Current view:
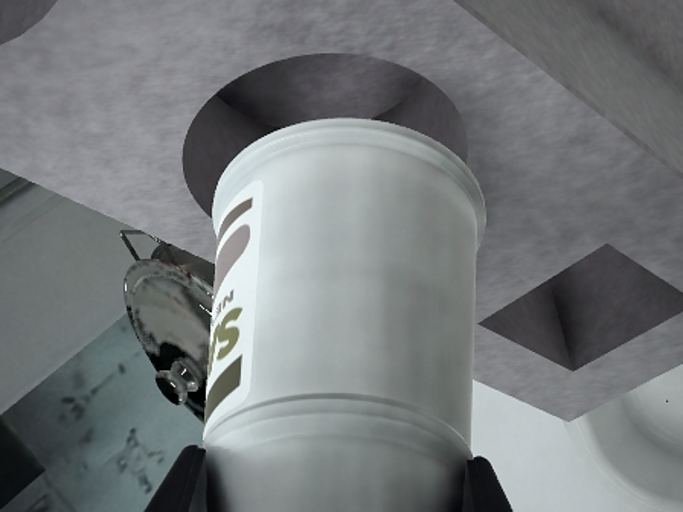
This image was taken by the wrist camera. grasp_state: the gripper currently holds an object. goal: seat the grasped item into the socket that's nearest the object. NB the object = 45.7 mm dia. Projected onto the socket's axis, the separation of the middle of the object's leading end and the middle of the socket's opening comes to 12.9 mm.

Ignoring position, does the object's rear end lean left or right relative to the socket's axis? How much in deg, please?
6° left
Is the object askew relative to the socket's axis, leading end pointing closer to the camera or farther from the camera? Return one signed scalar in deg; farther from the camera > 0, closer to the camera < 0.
1
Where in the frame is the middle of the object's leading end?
(349, 215)
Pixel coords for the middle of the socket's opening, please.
(327, 164)
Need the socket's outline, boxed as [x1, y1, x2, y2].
[182, 54, 468, 252]
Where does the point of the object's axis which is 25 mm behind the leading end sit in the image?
(344, 339)
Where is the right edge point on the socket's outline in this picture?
(468, 151)
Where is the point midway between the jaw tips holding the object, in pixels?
(343, 488)
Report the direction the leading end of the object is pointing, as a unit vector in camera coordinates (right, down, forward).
[0.01, -0.75, 0.66]
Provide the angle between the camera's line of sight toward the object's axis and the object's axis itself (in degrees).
49
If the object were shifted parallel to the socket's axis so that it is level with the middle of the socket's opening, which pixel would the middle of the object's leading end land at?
(343, 161)
